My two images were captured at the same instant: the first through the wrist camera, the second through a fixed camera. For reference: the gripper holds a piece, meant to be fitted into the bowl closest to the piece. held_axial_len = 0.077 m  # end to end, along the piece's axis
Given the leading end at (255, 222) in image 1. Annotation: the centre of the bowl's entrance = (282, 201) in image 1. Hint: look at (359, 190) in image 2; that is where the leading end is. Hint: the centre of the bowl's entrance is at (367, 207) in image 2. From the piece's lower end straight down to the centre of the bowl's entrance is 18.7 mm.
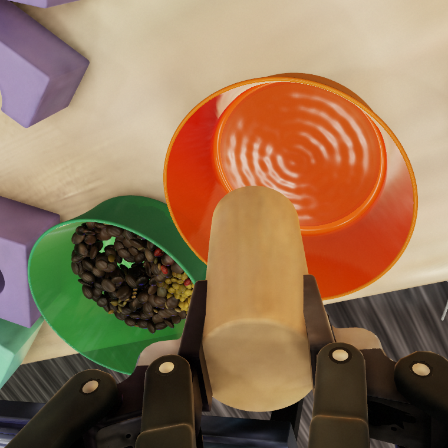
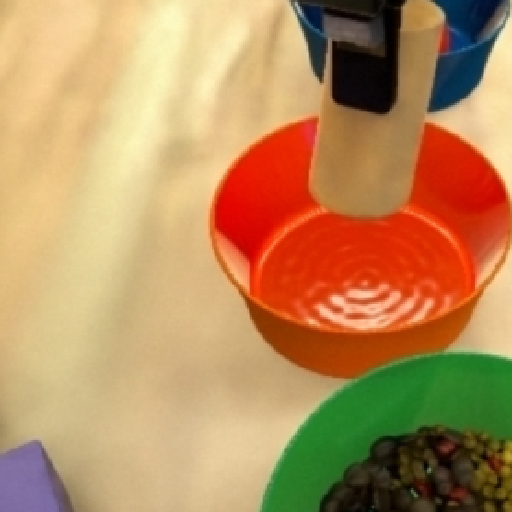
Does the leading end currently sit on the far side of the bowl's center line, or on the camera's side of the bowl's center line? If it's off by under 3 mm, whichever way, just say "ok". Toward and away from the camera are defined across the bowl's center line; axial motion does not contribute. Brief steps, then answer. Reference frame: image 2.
Image 2: leading end at (359, 190), bowl at (367, 207)
Image 1: leading end at (255, 222), bowl at (282, 201)
Let g be the gap along the axis, d the offset away from image 2's camera, and s the offset to the right in image 2
s ≈ -3.2 mm
In image 2 it looks 6.8 mm out along the axis: 0.68 g + 0.74 d = 6.8
In image 1 it looks 12.7 mm out along the axis: 0.54 g - 0.58 d + 0.62 s = 12.7
Solving: g = 18.7 mm, d = -8.0 mm
Final answer: Camera's side
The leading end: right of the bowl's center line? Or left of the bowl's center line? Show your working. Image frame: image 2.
Leading end at (359, 190), bowl at (367, 207)
Gap along the axis ≈ 18.7 mm
Pushed straight in, it lands at (359, 222)
Its miss has a component of 8.0 px left
Scale that way ≈ 2.53 px/mm
Offset = 8.0 / 2.53 = 3.2 mm
Final answer: Left
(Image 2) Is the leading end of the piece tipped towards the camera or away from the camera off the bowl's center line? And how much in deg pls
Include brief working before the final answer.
Leading end at (359, 190)
50 mm back along its center line: (377, 75)
If it were straight, that would be at (361, 89)
The difference has a component of 17.4 px away from the camera
At about 1.8 px/mm, that's 17.4 / 1.8 = 9.7 mm
Its back end leans asin(9.7 / 50) = 11° that way, so its leading end points towards the camera
Final answer: 11° towards
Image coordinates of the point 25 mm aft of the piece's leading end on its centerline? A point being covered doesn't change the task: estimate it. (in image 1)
(254, 258)
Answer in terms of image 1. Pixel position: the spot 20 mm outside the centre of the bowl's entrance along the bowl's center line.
(273, 224)
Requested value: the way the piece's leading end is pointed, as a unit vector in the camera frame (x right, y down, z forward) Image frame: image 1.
[0.05, -0.43, 0.90]
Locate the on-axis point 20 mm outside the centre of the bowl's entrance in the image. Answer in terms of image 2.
(368, 173)
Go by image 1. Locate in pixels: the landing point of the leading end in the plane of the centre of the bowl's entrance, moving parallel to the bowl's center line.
(264, 201)
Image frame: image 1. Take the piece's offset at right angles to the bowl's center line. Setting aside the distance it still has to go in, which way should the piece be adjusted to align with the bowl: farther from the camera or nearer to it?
Nearer
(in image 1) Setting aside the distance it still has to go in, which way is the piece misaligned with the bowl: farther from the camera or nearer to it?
Farther
